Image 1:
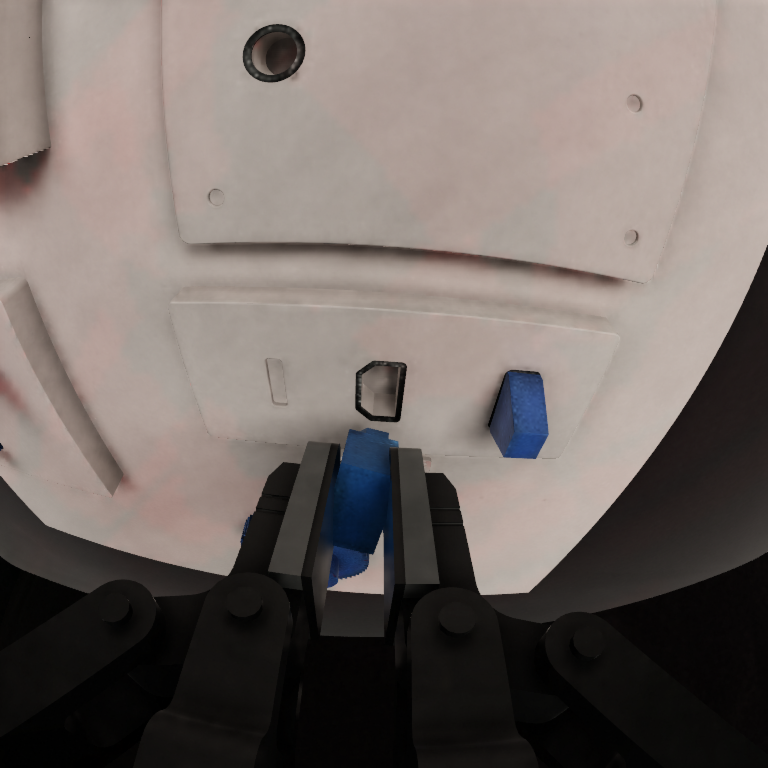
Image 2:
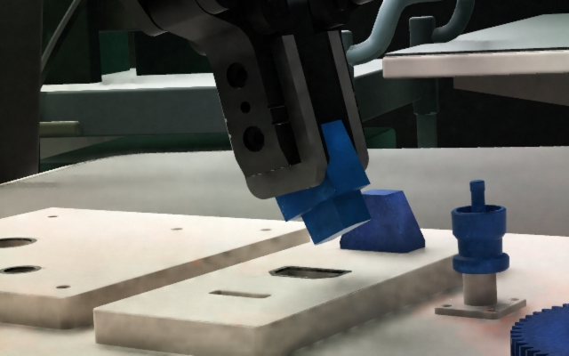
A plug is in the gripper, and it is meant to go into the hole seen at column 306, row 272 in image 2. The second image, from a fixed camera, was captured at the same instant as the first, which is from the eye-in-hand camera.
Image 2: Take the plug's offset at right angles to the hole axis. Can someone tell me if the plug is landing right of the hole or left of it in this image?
It's landing right of it.
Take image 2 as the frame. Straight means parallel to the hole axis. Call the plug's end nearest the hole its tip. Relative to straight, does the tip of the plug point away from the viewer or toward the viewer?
toward
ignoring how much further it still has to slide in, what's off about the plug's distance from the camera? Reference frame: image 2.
it's too close
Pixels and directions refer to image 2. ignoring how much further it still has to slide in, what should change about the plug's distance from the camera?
make it farther
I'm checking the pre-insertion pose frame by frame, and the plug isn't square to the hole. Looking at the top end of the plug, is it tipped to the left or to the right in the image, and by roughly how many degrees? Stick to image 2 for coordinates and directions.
To the left, about 20°
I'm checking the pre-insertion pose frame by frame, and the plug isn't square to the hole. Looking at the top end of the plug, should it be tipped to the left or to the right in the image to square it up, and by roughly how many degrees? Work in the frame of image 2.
To the right, about 20°
